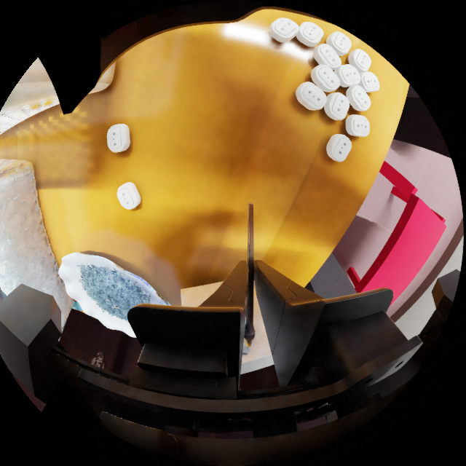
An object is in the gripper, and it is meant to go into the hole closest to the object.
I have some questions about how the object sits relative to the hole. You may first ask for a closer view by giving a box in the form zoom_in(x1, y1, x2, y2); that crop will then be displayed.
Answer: zoom_in(190, 290, 290, 390)
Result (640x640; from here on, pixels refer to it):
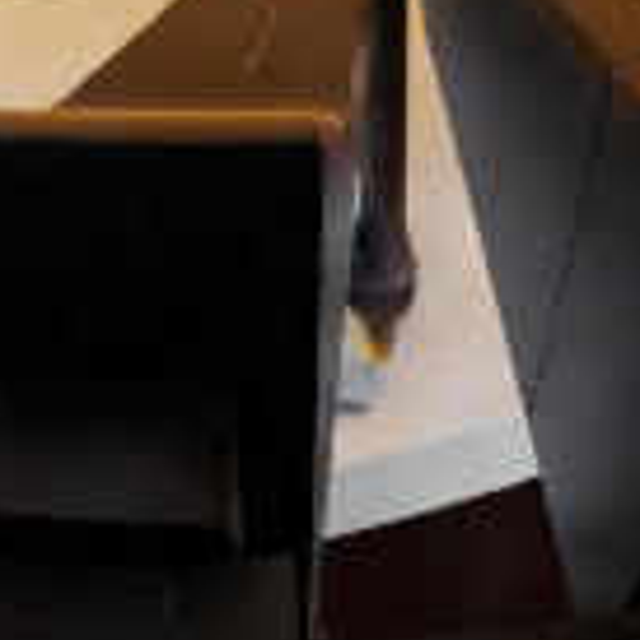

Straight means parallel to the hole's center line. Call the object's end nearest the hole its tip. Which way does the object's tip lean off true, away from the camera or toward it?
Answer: Toward

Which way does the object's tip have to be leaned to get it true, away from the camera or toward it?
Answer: Away

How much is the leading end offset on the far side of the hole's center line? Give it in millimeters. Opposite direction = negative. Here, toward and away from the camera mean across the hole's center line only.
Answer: +3
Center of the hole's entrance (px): (347, 382)
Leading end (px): (377, 352)
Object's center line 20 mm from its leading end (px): (381, 239)
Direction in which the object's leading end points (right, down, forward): [0.02, 0.98, 0.21]
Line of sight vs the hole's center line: 20°
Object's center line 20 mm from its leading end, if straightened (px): (380, 288)
